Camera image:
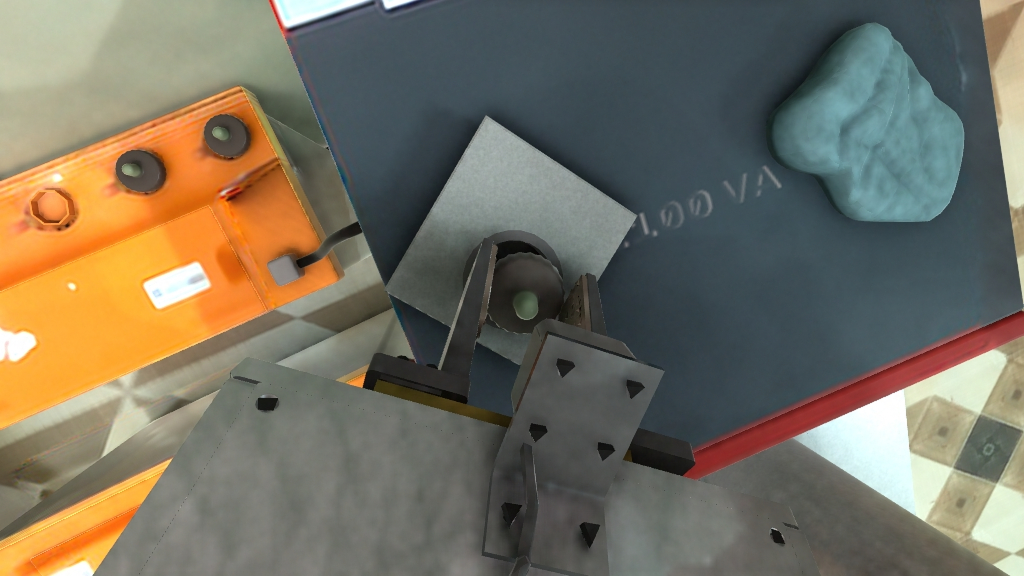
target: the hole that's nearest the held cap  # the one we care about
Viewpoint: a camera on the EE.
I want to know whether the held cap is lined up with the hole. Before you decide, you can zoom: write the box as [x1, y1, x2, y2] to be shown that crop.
[440, 220, 610, 390]
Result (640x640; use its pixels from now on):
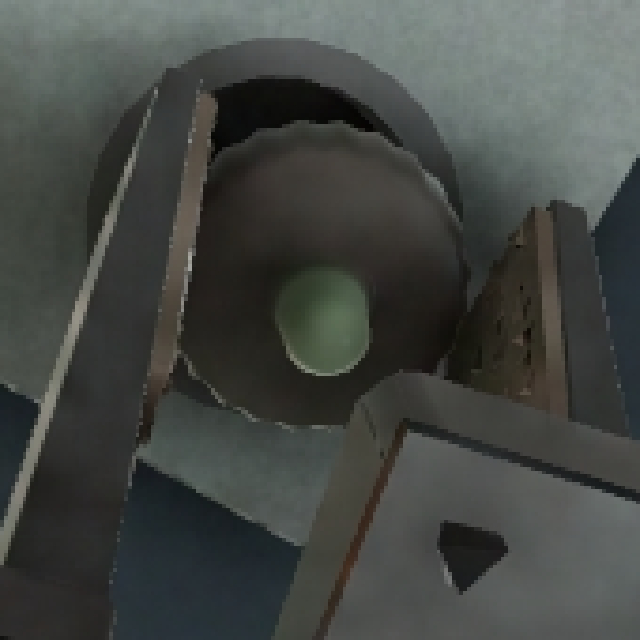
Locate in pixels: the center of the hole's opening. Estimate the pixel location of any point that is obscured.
(276, 230)
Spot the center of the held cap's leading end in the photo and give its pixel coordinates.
(311, 264)
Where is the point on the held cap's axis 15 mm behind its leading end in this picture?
(321, 311)
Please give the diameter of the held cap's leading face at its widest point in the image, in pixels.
306 px
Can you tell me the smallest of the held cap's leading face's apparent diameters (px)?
284 px
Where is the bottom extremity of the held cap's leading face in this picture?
(308, 404)
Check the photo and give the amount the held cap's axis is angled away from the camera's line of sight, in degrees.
20°
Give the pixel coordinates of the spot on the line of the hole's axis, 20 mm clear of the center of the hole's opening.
(304, 255)
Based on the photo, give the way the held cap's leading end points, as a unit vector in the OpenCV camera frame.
[-0.05, -0.34, 0.94]
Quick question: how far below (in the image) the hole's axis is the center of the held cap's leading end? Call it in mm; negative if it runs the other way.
3.6
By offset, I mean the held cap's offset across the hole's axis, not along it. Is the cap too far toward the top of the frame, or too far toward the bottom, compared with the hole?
Too far toward the bottom
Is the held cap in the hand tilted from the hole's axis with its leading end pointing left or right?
Right
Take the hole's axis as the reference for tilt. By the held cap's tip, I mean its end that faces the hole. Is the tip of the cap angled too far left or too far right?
Too far right
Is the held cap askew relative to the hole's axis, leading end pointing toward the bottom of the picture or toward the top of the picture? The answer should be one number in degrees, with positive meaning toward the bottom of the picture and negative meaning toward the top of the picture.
-11
